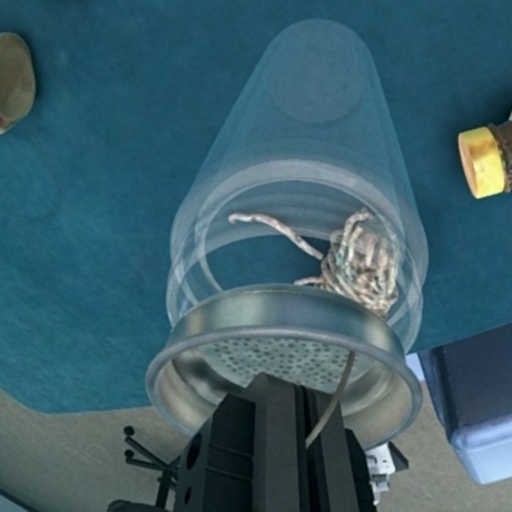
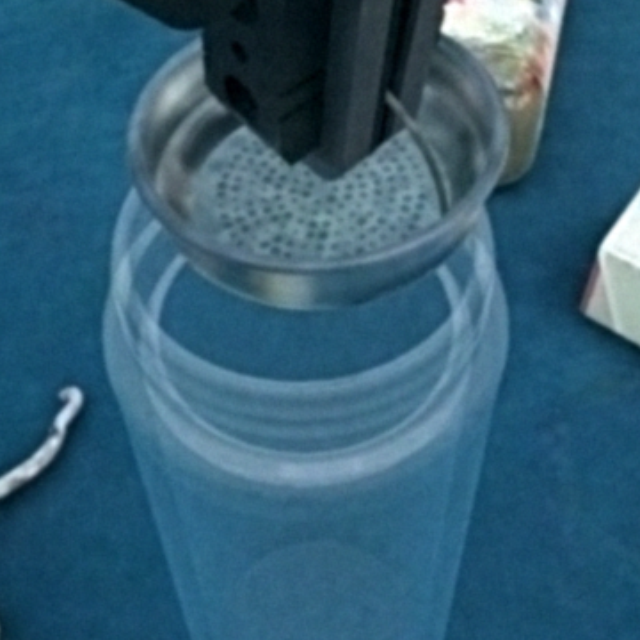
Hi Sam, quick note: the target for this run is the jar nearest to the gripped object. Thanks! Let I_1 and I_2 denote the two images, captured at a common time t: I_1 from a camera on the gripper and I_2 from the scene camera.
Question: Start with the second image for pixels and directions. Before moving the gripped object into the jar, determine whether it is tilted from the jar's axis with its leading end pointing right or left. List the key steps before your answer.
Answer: Leading end at (320, 192)
10 mm back along its center line: (317, 144)
If it were straight, that would be at (319, 143)
The difference has a component of 2.6 px left
At about 7.18 px/mm, that's 2.6 / 7.18 = 0.4 mm
Its back end leans asin(0.4 / 10) = 2° that way, so its leading end points right
Final answer: right
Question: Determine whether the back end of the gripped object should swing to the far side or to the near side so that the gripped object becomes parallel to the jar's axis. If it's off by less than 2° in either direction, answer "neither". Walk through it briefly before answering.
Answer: Leading end at (320, 192)
10 mm back along its center line: (317, 144)
If it were straight, that would be at (319, 143)
The difference has a component of 0.8 px to the near side
At about 5.01 px/mm, that's 0.8 / 5.01 = 0.2 mm
Its back end leans asin(0.2 / 10) = 1° that way, so its leading end points to the far side
Final answer: neither
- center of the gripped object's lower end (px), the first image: (286, 349)
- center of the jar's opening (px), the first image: (291, 329)
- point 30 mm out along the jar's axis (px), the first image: (280, 451)
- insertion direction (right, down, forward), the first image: [0.01, -0.53, 0.85]
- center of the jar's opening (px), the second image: (301, 226)
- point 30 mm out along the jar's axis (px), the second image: (295, 77)
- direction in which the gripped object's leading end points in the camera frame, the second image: [0.07, 0.71, 0.70]
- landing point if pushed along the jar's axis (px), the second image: (321, 228)
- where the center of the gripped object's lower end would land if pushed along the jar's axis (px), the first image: (289, 320)
